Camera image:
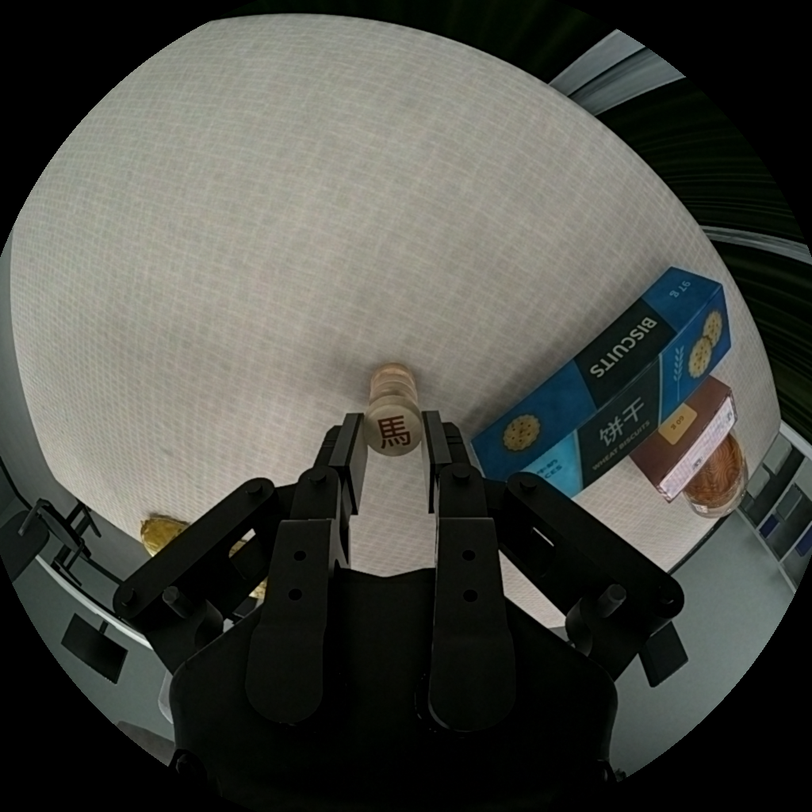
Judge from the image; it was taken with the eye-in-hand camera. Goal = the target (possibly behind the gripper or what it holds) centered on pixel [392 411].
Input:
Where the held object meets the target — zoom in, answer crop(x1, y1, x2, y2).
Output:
crop(320, 330, 470, 480)
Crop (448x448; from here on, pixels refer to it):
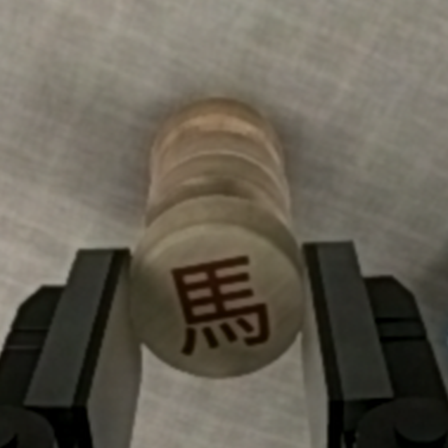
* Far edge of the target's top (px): (215, 306)
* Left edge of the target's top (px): (142, 242)
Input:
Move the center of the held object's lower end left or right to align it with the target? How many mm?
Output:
0.4 mm left
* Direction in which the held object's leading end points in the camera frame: [-0.02, -0.44, 0.90]
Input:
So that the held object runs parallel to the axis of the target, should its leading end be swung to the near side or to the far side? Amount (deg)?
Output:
2.4 degrees to the near side
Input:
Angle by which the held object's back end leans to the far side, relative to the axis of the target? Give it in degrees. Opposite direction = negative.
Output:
-2.4
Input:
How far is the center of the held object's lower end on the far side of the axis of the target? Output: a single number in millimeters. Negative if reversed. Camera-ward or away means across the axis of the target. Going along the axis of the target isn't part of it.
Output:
-5.7
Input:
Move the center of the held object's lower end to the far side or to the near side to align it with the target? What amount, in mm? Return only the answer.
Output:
5.7 mm to the far side
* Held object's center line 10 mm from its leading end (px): (217, 306)
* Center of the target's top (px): (216, 244)
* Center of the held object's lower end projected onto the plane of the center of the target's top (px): (220, 213)
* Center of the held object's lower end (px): (218, 270)
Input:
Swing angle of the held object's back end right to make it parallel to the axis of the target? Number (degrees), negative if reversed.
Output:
0.4
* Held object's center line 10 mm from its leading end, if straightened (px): (217, 308)
